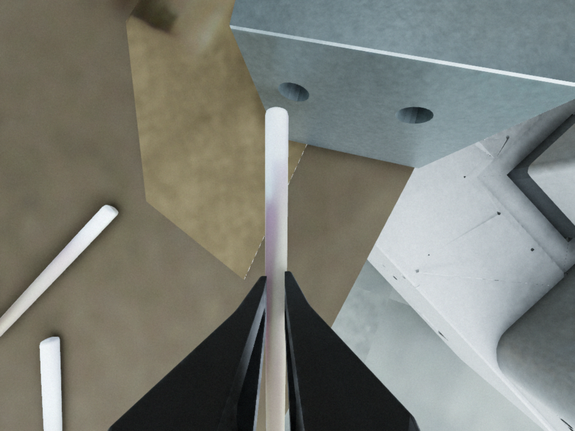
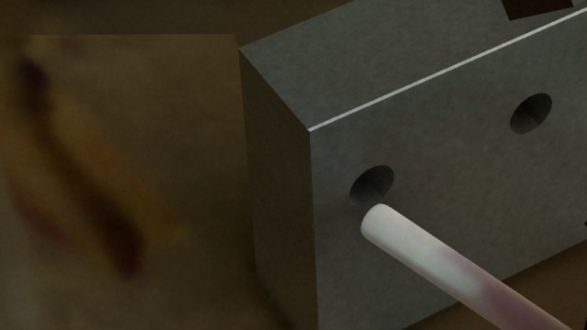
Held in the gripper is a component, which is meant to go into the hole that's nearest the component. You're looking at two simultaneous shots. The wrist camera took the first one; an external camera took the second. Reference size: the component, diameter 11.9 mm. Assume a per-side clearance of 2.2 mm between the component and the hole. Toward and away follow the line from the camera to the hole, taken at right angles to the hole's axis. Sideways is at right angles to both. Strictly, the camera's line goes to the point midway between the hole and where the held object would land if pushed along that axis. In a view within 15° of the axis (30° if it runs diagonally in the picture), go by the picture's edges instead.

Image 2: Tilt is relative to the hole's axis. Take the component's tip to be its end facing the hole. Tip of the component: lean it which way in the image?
Right
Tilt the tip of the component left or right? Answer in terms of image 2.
Right
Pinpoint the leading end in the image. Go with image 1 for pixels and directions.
(276, 111)
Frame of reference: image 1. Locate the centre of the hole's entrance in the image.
(293, 92)
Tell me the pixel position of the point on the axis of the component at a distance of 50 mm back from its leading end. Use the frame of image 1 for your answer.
(276, 207)
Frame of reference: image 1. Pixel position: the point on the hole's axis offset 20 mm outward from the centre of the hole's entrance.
(284, 130)
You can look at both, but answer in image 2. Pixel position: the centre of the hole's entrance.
(371, 186)
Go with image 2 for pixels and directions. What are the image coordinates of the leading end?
(371, 218)
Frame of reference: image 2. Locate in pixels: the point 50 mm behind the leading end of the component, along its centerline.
(496, 302)
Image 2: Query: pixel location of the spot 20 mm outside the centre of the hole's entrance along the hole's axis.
(406, 226)
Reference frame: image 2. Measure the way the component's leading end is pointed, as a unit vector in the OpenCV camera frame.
[-0.70, -0.47, 0.54]
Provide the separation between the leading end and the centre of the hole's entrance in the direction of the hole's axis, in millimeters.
10.4 mm
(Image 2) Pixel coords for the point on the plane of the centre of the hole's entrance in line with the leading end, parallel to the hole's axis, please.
(353, 197)
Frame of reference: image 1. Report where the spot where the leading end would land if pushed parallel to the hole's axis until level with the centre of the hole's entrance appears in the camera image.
(281, 91)
